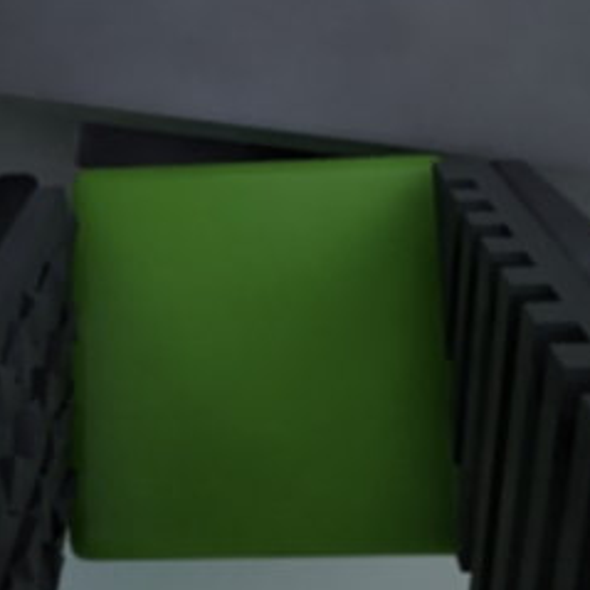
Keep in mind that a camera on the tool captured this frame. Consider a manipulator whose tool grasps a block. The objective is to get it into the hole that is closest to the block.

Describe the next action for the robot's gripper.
Tilt the block's back end 7 degrees left, pivoting on its leading end. Roll it 13 degrees clockwise, as seen from its back end. Shift the block 2.1 mm left and 5.2 mm away from the camera. Then push it straight in.
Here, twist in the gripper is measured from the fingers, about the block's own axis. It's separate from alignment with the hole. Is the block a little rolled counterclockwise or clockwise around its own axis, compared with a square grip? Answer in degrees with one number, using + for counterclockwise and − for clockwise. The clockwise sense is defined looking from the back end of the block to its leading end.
2
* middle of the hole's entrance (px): (237, 167)
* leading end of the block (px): (260, 182)
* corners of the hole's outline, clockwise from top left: (71, 120), (427, 165), (363, 202), (75, 168)
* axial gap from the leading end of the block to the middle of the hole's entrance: 2.5 mm
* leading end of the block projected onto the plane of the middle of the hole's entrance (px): (262, 154)
